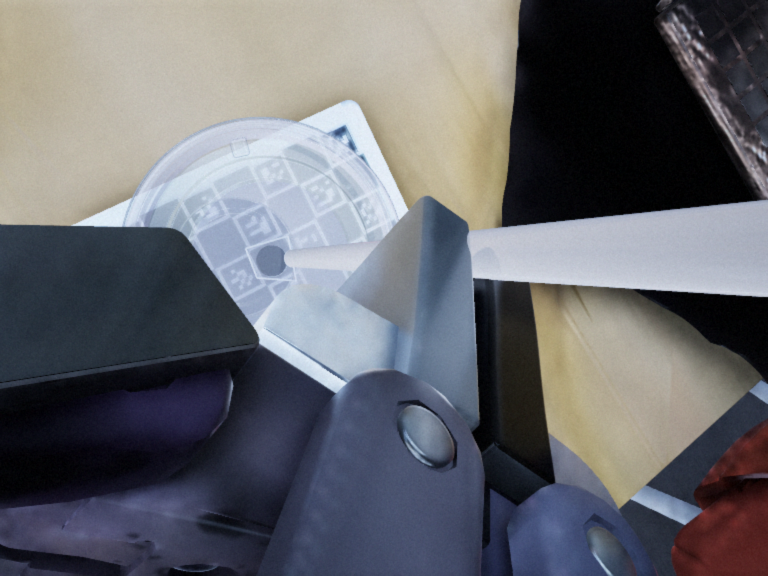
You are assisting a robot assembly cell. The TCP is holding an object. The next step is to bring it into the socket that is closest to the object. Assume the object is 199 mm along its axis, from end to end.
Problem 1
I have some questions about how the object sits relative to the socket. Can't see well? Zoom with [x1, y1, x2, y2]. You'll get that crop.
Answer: [230, 190, 340, 300]
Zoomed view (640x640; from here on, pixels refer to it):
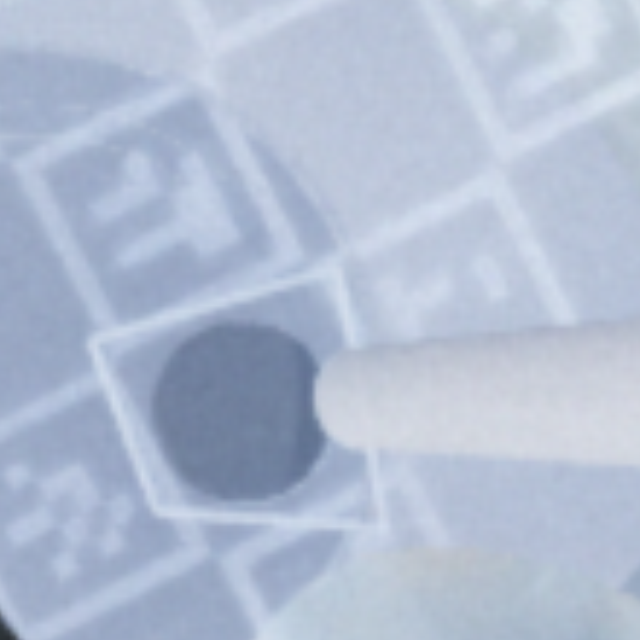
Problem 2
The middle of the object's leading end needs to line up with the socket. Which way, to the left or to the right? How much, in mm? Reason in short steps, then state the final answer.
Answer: Leading end at (368, 397), socket at (269, 406)
Gap along the axis ≈ 20.7 mm
Pushed straight in, it lands at (313, 396)
Its miss has a component of 44.2 px to the right
Scale that way ≈ 16.43 px/mm
Offset = 44.2 / 16.43 = 2.7 mm
Answer: Left, 2.7 mm
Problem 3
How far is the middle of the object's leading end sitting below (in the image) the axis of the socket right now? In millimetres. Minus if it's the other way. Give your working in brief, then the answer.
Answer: Leading end at (368, 397), socket at (269, 406)
Gap along the axis ≈ 20.7 mm
Pushed straight in, it lands at (313, 396)
Its miss has a component of 10.5 px toward the top of the picture
Scale that way ≈ 16.41 px/mm
Offset = 10.5 / 16.41 = 0.6 mm
Answer: -0.6
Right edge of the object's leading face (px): (421, 397)
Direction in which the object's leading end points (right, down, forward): [-0.28, -0.04, 0.96]
